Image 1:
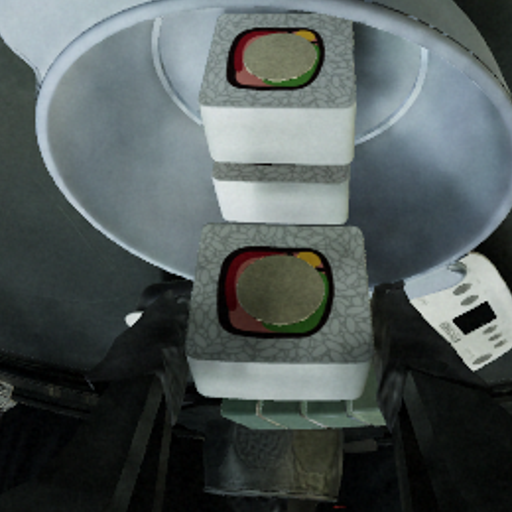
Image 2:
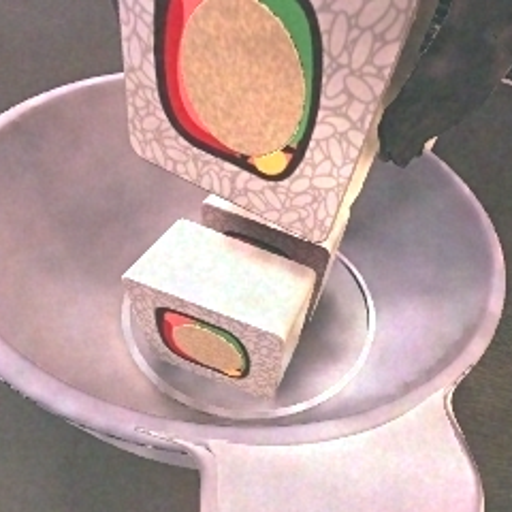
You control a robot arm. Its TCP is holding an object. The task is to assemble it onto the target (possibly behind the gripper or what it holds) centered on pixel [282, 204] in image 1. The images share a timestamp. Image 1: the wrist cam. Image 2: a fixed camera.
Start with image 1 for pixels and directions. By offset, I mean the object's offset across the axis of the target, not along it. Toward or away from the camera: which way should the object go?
Away from the camera

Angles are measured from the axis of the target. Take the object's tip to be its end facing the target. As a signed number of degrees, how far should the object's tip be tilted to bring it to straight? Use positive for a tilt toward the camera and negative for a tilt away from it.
+8.0°

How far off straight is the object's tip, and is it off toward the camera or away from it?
8.0°, away from the camera

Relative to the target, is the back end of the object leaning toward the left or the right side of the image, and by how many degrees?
Toward the right side, 2.8 degrees
